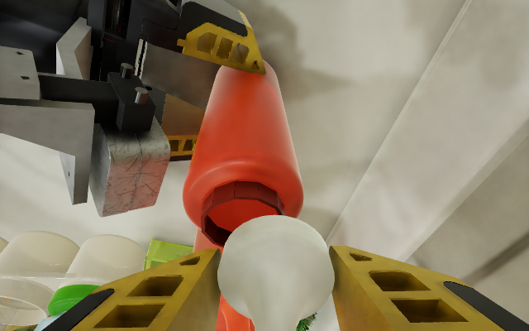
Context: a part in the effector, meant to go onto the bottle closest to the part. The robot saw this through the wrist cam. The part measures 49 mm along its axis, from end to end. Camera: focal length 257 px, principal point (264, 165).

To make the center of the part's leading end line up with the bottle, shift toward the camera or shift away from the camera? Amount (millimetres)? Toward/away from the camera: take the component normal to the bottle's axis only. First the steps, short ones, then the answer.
Leading end at (275, 258), bottle at (243, 226)
Gap along the axis ≈ 11.4 mm
Pushed straight on, it lands at (273, 233)
Its miss has a component of 8.2 px away from the camera
Scale that way ≈ 1.52 px/mm
Offset = 8.2 / 1.52 = 5.4 mm
Answer: toward, 5.4 mm
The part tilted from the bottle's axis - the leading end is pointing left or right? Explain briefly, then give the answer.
Leading end at (275, 258)
20 mm back along its center line: (275, 303)
If it were straight, that would be at (280, 314)
The difference has a component of 5.3 px left
At about 3.14 px/mm, that's 5.3 / 3.14 = 1.7 mm
Its back end leans asin(1.7 / 20) = 5° that way, so its leading end points right
Answer: right
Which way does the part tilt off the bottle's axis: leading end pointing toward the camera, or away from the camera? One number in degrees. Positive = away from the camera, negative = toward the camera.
+18
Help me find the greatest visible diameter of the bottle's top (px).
85 px
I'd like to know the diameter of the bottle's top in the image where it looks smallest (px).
54 px
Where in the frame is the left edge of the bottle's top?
(200, 228)
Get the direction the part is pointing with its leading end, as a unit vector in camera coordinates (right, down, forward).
[0.04, -0.36, 0.93]
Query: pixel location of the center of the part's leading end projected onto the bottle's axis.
(243, 252)
